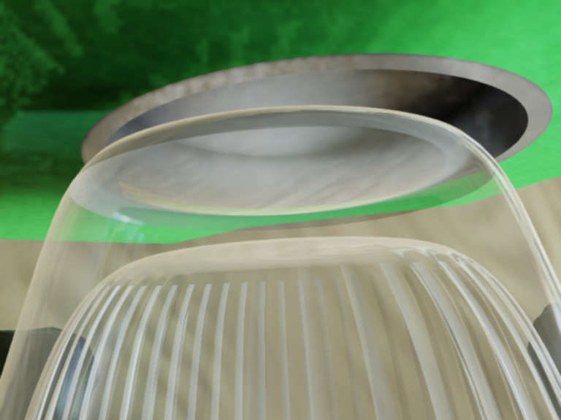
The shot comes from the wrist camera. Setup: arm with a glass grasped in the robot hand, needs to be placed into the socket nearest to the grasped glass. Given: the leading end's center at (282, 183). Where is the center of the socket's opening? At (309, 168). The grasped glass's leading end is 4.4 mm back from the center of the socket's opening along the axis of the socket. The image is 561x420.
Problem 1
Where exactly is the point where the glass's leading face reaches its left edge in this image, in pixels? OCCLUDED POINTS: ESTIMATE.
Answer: (102, 195)
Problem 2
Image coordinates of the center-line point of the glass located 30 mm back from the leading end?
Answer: (294, 396)
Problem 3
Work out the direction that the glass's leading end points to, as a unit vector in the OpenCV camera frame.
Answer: [-0.05, -0.98, 0.19]
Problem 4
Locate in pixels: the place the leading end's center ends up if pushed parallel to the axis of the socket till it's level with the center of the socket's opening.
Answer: (280, 155)
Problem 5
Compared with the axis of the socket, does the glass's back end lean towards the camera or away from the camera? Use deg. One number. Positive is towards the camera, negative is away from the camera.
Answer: 0.6
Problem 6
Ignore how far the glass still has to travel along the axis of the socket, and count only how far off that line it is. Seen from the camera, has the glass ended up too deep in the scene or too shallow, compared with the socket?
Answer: Too shallow
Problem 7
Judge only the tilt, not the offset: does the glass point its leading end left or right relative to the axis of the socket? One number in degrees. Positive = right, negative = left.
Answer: 0.5
